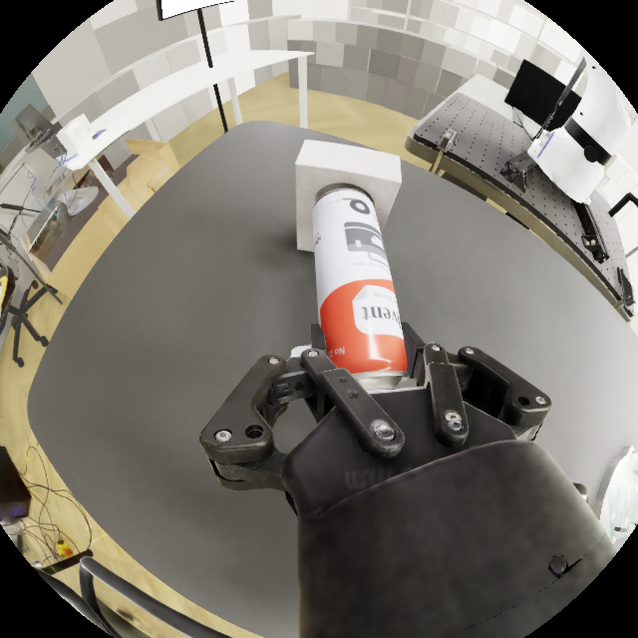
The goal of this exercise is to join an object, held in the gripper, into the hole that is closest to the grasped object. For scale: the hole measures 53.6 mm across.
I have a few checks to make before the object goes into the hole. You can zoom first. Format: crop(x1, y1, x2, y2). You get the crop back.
crop(150, 130, 500, 480)
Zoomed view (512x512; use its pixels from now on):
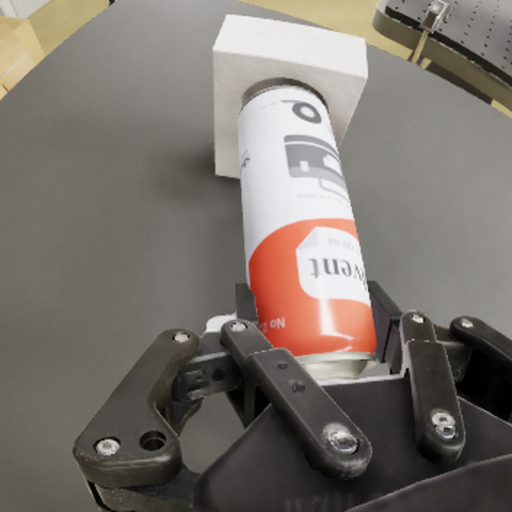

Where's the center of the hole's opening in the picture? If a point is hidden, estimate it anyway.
(284, 111)

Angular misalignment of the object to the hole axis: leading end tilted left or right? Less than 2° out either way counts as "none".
left

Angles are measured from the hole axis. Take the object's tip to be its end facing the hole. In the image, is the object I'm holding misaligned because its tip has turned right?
No

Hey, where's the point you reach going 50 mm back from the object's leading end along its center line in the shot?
(293, 186)

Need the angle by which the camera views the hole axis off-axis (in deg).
45°

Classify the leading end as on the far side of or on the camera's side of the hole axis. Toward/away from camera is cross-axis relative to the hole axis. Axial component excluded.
camera's side

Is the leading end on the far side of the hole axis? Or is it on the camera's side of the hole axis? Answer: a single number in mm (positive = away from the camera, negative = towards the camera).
-2.7

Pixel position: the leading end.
(282, 118)

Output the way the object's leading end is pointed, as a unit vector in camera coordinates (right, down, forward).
[-0.06, -0.91, 0.40]

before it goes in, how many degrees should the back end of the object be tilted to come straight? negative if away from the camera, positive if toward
-4°

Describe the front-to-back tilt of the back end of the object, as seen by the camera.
Leaning toward the camera

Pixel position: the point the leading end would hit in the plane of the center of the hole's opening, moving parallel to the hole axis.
(283, 107)
